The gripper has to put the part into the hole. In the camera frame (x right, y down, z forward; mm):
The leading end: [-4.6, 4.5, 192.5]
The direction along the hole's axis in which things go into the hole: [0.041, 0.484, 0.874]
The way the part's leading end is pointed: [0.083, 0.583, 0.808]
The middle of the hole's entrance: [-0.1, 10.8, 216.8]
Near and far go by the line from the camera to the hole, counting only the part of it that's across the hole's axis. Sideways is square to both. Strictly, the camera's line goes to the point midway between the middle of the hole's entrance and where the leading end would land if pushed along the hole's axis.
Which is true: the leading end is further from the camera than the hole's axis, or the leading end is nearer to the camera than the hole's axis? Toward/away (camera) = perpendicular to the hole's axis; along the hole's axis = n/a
Nearer
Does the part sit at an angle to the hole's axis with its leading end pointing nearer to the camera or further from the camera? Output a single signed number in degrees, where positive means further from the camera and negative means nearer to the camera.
-7
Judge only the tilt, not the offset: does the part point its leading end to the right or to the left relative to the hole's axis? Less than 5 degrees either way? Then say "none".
none
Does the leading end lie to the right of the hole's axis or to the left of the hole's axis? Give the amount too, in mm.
Left, 4.1 mm
